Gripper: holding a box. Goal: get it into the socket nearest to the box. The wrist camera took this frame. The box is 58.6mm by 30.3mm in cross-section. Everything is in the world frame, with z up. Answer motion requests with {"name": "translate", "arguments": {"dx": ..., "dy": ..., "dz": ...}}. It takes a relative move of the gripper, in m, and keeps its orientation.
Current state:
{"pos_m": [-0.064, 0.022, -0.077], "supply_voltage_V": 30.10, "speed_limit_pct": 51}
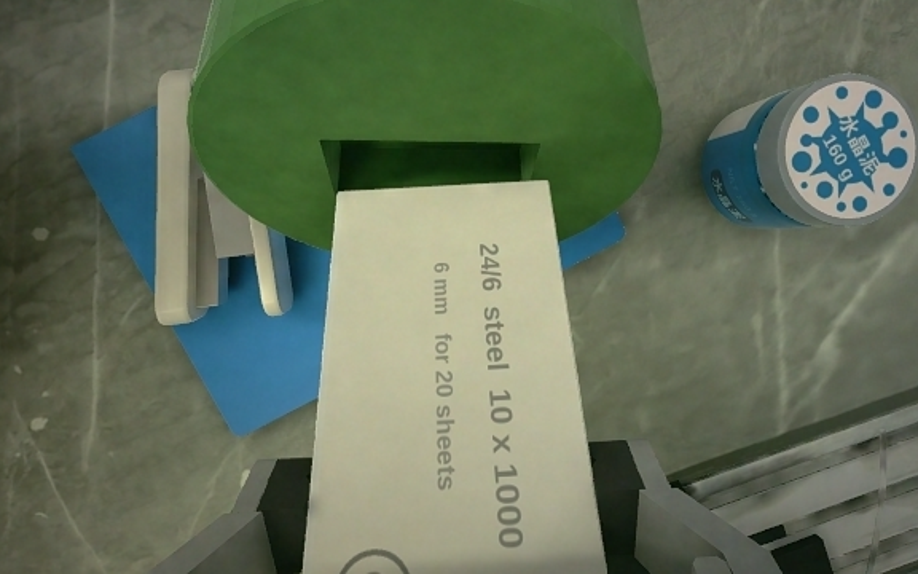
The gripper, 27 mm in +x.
{"name": "translate", "arguments": {"dx": 0.027, "dy": 0.000, "dz": 0.000}}
